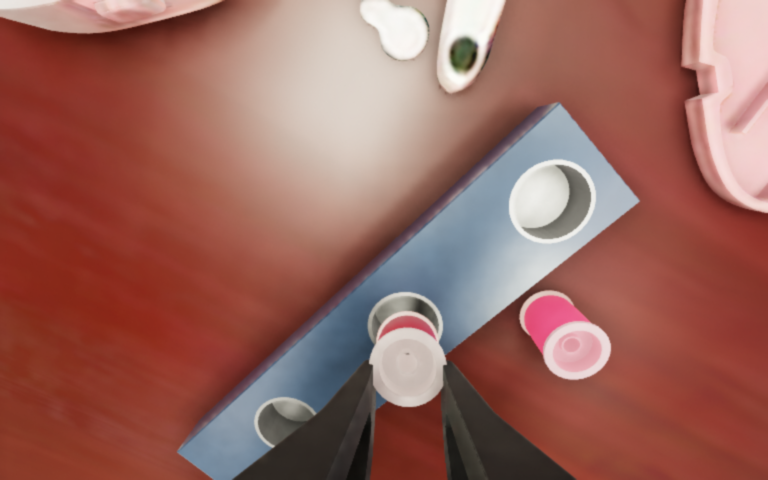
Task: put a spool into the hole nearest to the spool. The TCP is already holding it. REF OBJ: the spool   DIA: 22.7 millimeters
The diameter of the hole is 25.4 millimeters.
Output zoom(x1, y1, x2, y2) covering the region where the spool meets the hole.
zoom(300, 280, 470, 450)
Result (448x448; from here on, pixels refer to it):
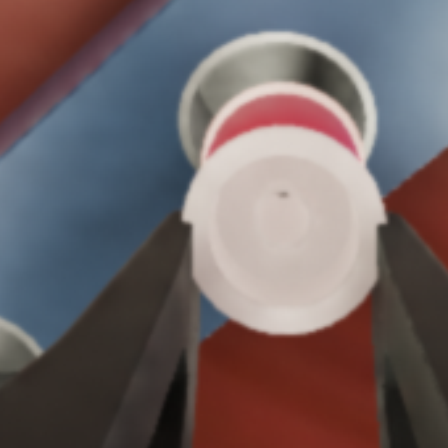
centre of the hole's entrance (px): (276, 123)
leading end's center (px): (283, 162)
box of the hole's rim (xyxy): [188, 41, 366, 200]
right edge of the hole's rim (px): (366, 121)
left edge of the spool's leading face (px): (201, 163)
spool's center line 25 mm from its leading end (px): (283, 223)
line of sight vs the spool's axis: 15.2°
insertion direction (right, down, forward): [0.04, -0.27, 0.96]
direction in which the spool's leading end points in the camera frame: [0.06, 0.01, 1.00]
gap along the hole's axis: 5.6 mm
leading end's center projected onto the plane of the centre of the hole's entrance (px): (282, 141)

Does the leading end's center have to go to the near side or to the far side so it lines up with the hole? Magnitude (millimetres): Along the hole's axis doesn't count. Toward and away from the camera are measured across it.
near side, 3.0 mm

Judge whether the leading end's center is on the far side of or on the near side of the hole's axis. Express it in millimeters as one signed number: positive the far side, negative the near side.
3.0

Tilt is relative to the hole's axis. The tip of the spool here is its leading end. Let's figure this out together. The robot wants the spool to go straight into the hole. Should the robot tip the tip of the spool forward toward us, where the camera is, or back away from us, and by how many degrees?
Forward toward us, 16.5 degrees.

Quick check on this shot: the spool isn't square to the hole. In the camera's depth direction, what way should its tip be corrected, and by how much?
Toward the camera, 16.5°
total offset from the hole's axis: 3.1 mm
